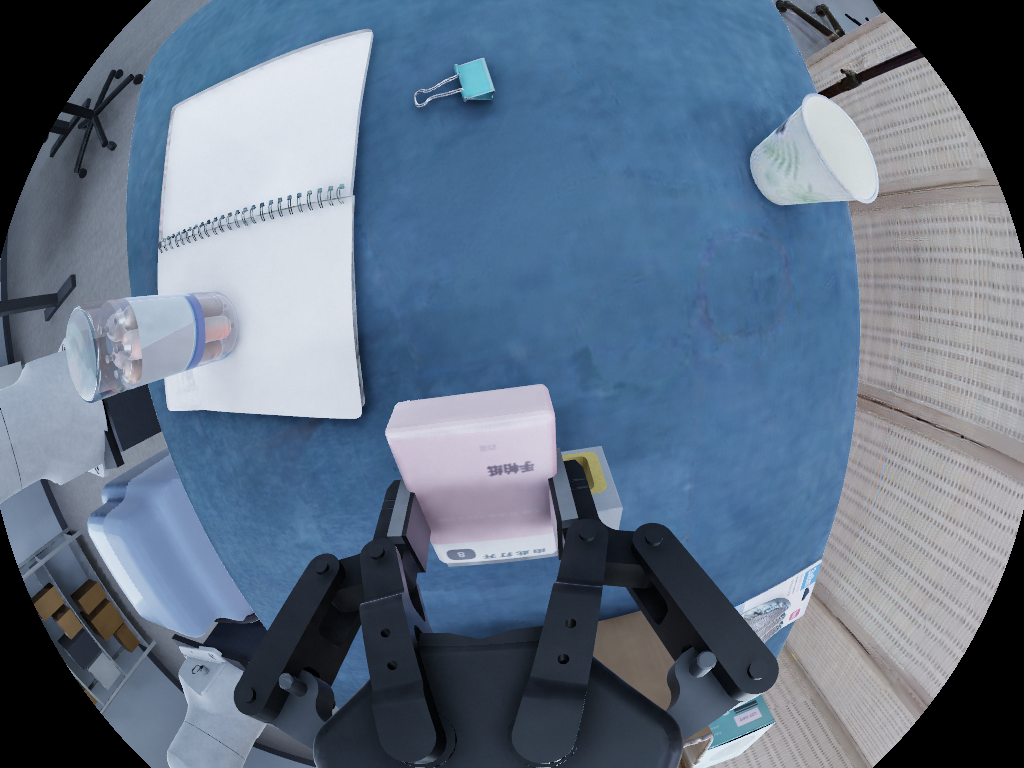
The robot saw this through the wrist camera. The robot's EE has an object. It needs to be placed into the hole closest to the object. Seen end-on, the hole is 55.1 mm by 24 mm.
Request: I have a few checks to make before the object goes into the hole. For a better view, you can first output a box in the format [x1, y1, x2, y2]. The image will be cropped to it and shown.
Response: [320, 350, 670, 700]
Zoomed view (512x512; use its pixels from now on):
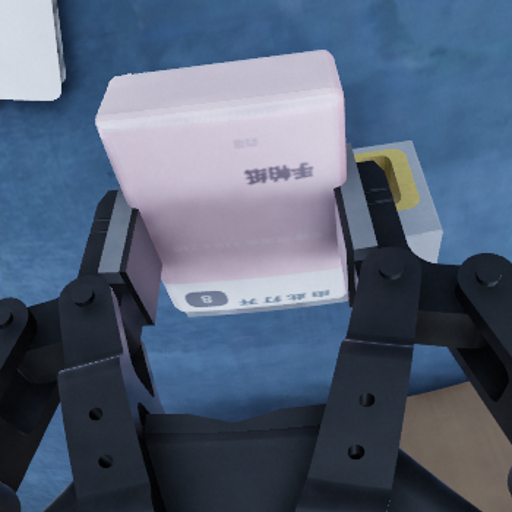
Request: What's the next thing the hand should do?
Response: Swing the object's tail end 5° to the near side, pivoting on its leading end. Move the object 24 mm right and 35 mm to the far side. Then push it straight in.
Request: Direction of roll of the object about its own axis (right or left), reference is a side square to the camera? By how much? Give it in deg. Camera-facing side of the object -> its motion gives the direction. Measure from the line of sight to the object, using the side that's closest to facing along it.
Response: left, 10°
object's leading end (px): (261, 282)
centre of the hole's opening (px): (319, 189)
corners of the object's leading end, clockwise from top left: (184, 263), (339, 247), (348, 298), (179, 314)
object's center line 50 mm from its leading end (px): (232, 164)
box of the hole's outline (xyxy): [242, 154, 403, 225]
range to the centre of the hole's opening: 19.0 cm
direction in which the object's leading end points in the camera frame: [0.12, 0.86, 0.49]
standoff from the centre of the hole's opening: 1 mm
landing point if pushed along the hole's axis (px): (262, 283)
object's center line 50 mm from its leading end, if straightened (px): (232, 177)
